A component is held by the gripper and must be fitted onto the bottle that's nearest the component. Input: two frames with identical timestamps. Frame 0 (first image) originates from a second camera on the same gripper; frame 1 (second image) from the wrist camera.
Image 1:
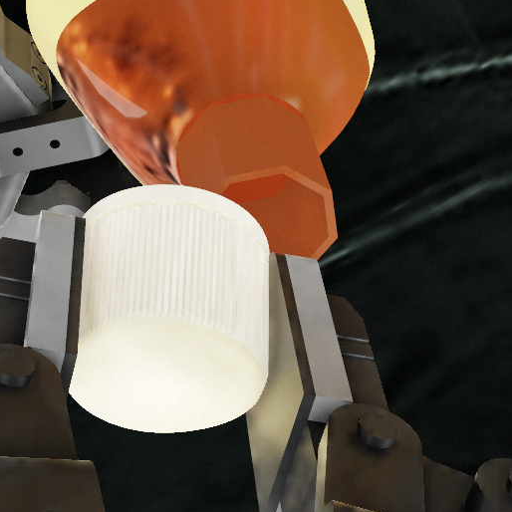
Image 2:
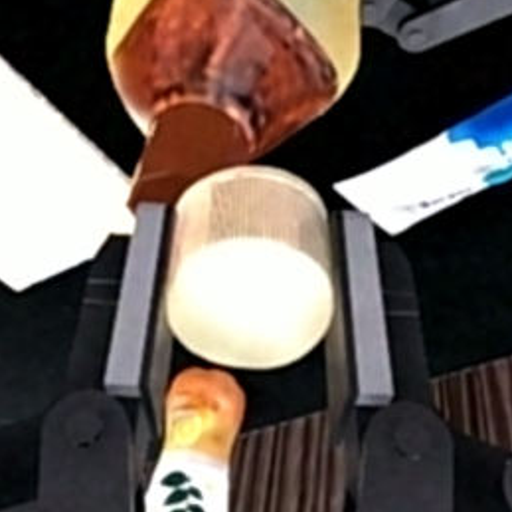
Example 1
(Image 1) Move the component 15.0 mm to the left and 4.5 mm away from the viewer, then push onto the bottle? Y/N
No. That move goes the wrong way. Tilt the component's rear end 11° to the right and 11° toward the viewer, pivoting on its leading end. Shift the component 15.0 mm to the right and 4.5 mm away from the viewer. Then guide it straight on.
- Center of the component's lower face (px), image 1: [171, 246]
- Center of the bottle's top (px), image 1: [264, 229]
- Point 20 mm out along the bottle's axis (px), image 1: [287, 309]
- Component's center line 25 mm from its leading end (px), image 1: [164, 380]
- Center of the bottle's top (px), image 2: [181, 210]
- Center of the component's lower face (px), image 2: [250, 228]
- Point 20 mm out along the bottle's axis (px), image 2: [160, 285]
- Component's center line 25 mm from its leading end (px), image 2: [248, 308]
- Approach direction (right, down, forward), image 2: [0.13, -0.73, 0.67]
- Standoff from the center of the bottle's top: 4.7 mm
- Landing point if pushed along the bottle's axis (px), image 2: [253, 211]
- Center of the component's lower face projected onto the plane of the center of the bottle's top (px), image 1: [168, 228]
